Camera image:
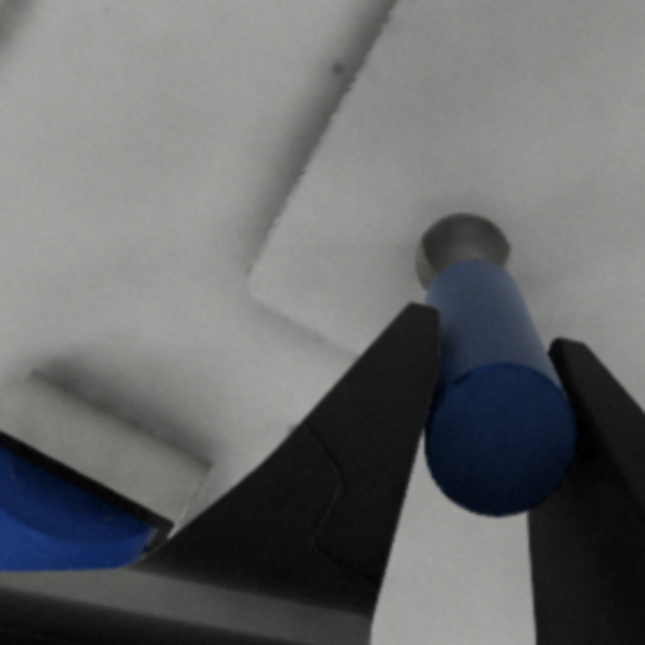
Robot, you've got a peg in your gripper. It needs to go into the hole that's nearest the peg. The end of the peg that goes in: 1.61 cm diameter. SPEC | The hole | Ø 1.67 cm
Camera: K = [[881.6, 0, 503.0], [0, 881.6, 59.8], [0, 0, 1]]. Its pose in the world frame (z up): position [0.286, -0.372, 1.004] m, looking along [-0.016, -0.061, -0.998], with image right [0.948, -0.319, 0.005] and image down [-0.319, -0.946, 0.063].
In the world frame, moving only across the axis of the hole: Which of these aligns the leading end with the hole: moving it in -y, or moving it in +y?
+y

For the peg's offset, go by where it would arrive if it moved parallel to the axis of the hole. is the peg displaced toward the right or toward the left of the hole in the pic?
toward the right

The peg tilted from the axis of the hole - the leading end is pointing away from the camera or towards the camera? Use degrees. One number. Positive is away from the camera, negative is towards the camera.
5

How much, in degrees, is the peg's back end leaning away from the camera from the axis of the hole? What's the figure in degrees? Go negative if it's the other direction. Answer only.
-5

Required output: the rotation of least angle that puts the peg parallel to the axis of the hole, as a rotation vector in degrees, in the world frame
[2, -6, 0]

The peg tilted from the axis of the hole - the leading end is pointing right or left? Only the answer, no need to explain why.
Left

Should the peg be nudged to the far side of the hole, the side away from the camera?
No

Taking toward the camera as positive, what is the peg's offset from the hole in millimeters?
-3.3 mm

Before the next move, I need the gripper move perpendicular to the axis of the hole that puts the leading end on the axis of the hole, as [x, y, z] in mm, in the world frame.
[-0.8, 4.0, 0.0]

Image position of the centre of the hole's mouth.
(463, 261)

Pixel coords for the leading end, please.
(473, 308)

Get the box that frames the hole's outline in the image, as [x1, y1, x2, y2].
[415, 213, 511, 308]

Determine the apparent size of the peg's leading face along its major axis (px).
102 px

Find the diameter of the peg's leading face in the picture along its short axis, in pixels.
99 px

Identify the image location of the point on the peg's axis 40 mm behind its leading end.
(493, 404)

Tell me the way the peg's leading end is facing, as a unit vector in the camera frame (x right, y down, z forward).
[-0.09, 0.01, 1.00]

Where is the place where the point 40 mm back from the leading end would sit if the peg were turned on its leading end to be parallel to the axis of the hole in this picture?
(462, 428)

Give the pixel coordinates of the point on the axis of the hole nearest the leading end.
(460, 286)

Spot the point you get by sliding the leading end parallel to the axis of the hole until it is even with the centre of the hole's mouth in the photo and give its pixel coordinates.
(475, 281)
